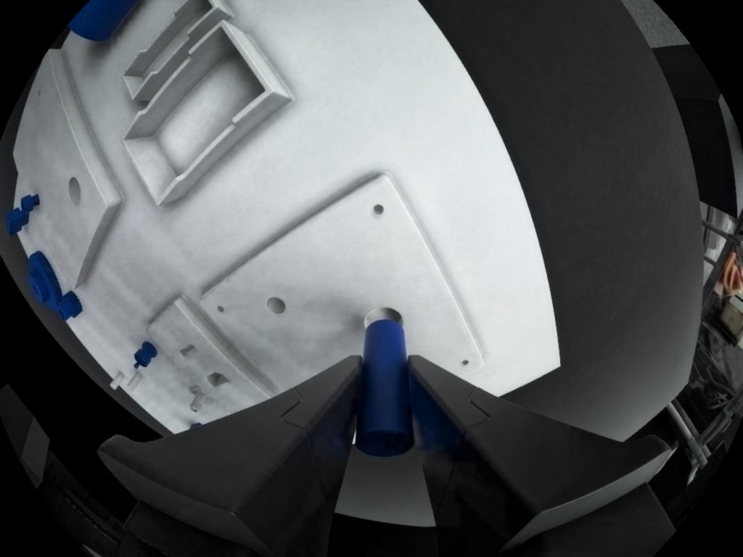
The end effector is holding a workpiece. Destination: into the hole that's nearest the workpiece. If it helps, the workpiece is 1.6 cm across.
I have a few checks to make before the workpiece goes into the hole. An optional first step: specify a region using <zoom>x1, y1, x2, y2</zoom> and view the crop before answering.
<zoom>290, 300, 510, 520</zoom>
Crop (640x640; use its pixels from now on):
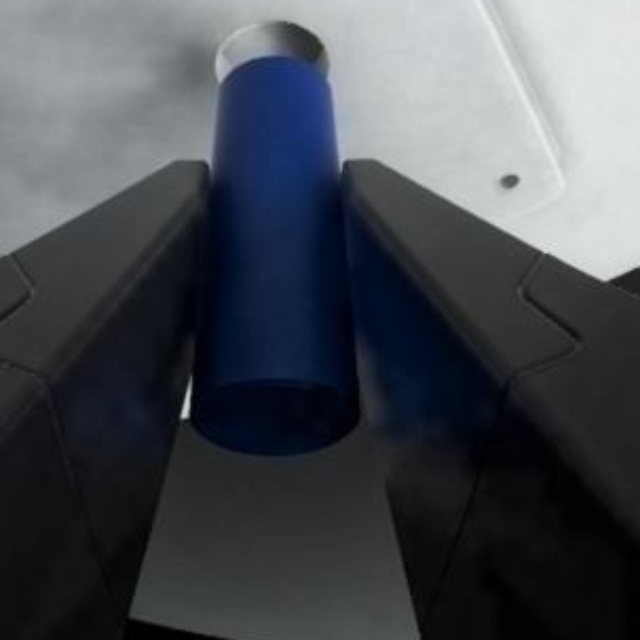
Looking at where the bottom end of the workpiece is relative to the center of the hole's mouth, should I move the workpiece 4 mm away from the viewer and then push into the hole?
Yes. It's already straight, so go ahead.
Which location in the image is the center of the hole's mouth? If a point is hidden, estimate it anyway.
(272, 67)
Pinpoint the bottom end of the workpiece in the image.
(274, 100)
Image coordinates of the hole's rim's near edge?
(271, 21)
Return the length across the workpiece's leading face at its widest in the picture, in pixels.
117 px
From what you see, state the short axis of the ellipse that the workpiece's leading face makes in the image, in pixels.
89 px
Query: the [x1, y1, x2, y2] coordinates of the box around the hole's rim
[217, 22, 327, 109]
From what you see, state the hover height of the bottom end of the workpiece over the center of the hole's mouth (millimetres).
13 mm
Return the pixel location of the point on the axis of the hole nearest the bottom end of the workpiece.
(273, 123)
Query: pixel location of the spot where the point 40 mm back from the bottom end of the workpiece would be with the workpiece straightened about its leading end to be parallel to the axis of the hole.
(278, 349)
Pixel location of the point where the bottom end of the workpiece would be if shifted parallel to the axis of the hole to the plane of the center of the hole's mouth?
(273, 45)
